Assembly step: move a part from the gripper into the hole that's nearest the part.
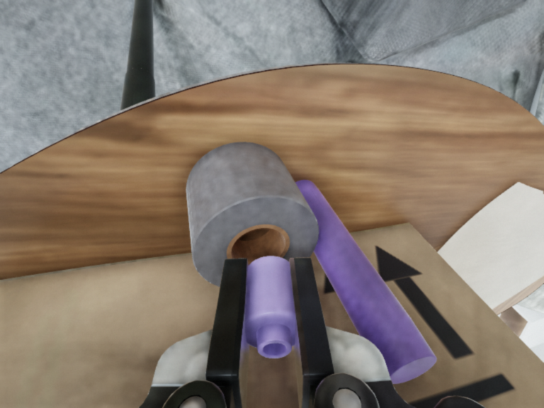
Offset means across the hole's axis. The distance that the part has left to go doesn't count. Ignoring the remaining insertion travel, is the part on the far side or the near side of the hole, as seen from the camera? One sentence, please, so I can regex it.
It is on the near side.
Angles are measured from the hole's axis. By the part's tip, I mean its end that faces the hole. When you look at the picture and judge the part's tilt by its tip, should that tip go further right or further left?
The tip should go further left.
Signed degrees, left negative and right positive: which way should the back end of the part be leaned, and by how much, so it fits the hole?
+12.8°
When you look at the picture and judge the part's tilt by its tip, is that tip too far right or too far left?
The tip is too far right.
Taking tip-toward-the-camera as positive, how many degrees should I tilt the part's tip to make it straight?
5.4 degrees
